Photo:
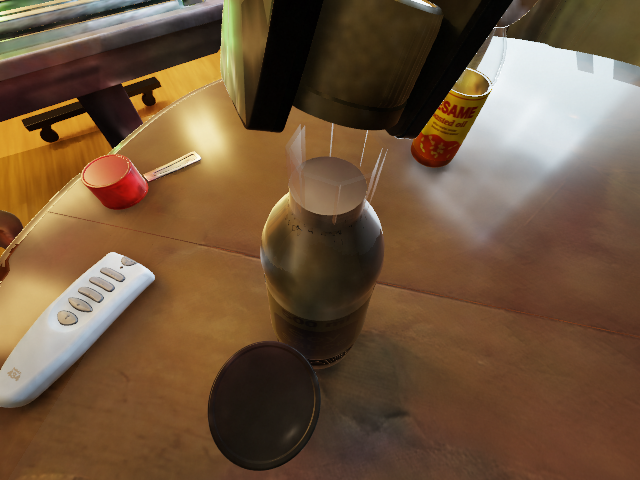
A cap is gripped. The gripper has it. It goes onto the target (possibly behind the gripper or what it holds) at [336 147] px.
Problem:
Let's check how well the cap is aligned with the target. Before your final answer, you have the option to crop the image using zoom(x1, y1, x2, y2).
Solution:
zoom(190, 0, 460, 270)
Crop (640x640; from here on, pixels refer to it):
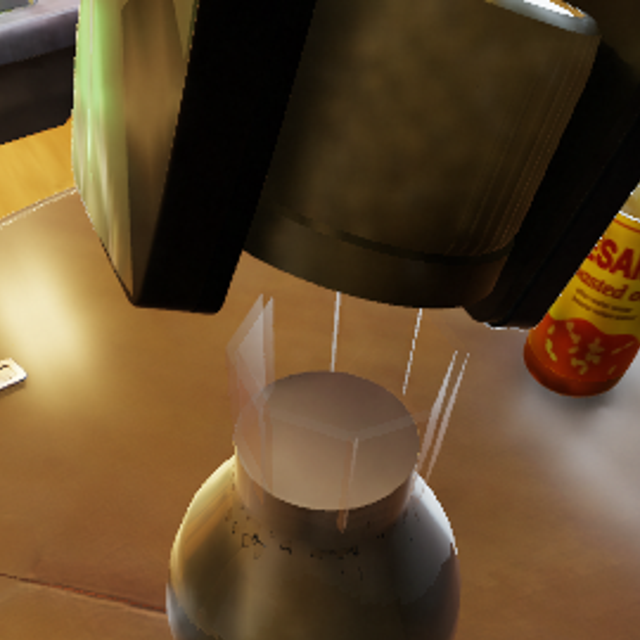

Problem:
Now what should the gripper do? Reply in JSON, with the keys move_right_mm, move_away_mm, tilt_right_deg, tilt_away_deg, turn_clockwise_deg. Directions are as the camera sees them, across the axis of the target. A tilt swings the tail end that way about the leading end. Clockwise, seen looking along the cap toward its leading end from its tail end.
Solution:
{"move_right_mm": 2.3, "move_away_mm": -1.1, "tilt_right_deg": -13, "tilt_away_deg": -12, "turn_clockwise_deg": 0}
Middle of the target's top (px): [348, 348]
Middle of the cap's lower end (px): [338, 216]
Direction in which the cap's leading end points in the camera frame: [-0.28, 0.65, 0.70]
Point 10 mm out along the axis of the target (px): [356, 270]
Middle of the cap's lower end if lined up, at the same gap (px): [361, 224]
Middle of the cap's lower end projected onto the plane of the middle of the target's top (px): [328, 340]
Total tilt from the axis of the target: 18 degrees
